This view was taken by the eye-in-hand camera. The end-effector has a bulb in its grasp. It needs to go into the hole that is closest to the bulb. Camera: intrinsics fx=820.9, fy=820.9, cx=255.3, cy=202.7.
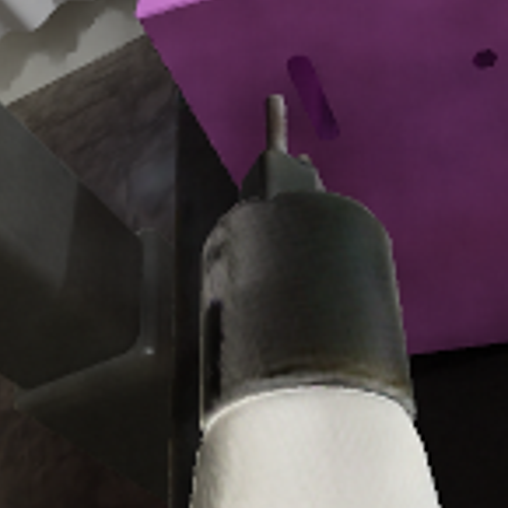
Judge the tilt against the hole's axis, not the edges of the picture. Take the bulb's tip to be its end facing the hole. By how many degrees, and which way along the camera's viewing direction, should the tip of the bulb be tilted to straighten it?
2° away from the camera
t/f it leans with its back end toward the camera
false
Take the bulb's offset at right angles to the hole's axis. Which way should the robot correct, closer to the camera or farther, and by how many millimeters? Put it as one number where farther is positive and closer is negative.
-5.3 mm
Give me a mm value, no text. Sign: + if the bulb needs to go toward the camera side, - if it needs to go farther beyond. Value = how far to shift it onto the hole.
5.3
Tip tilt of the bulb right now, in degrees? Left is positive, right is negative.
+5°
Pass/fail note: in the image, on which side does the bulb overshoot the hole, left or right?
Left
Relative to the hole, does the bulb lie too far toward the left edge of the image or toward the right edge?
It lies too far toward the left edge.
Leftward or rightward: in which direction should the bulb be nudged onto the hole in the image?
Rightward
